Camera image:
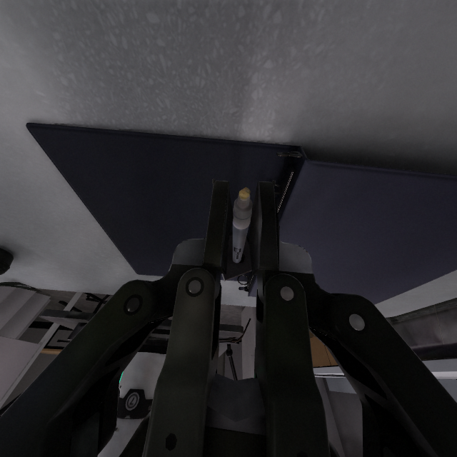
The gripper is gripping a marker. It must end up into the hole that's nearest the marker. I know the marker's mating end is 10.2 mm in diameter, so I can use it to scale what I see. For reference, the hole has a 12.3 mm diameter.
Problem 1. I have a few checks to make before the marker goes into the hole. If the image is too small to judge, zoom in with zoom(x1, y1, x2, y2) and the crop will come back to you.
zoom(200, 210, 300, 310)
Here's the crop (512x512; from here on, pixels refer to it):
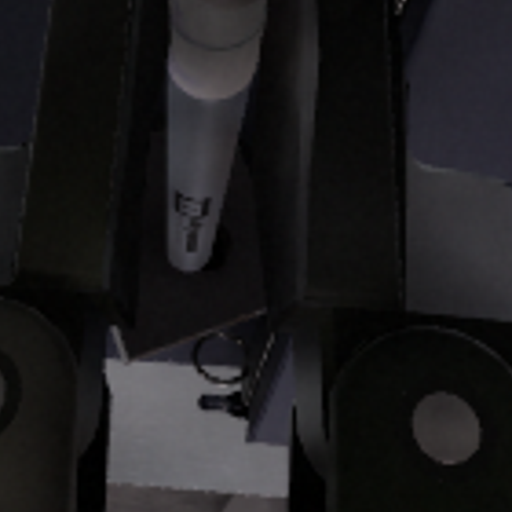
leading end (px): (188, 250)
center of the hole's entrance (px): (207, 244)
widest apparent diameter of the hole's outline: 53 px
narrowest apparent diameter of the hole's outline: 50 px
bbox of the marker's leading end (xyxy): [167, 229, 210, 272]
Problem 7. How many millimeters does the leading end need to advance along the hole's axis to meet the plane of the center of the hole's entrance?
Can't tell exactly when looking along the axis: roughly 0 to 5 mm. A look from the side would help.
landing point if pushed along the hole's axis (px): (188, 251)
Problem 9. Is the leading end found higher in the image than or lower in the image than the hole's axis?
lower
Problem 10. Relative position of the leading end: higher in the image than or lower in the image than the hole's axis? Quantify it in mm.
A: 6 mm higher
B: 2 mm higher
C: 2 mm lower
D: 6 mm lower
C
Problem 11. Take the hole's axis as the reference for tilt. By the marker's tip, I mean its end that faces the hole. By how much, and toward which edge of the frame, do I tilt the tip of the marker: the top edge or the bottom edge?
2.2° toward the top edge
